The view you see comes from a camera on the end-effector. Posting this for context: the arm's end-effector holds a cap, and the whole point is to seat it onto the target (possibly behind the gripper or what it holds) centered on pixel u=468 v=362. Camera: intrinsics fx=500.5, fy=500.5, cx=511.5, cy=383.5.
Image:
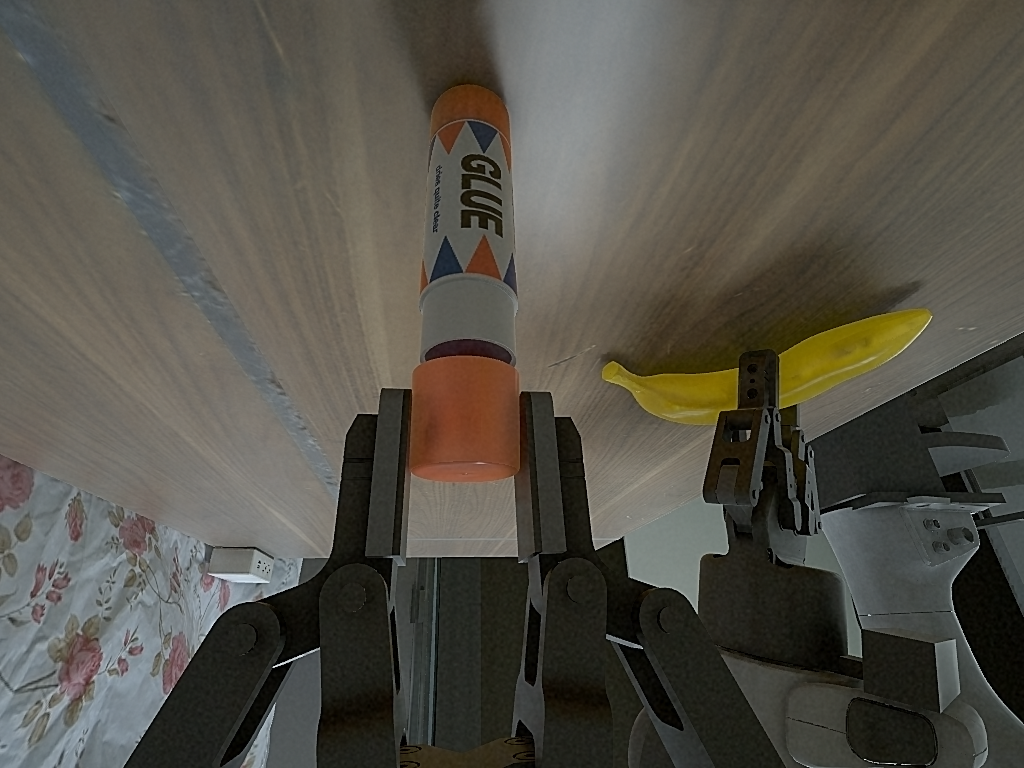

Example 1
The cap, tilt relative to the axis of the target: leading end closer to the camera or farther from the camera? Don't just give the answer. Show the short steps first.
If it were straight, the cap would be seen about 62° from end-on
It's seen about 69° from end-on
Its rear end leans 69 - 62 = 7° farther from the camera, so its leading end points closer to the camera
Final answer: Closer
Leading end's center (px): [466, 376]
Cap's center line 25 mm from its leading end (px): [465, 474]
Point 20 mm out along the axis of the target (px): [467, 435]
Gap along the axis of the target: 3.8 mm
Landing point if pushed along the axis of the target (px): [466, 363]
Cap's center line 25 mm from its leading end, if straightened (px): [465, 471]
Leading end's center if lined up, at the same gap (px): [468, 376]
